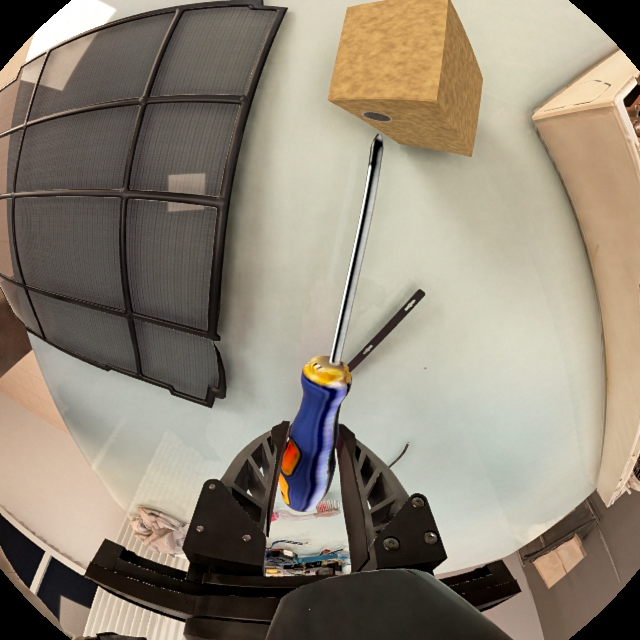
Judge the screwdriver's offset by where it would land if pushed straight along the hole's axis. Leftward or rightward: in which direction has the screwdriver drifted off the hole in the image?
Rightward
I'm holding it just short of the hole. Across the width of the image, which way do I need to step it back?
To the left.
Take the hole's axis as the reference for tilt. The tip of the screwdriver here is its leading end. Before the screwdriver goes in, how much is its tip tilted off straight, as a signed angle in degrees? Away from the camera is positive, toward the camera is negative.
+7°
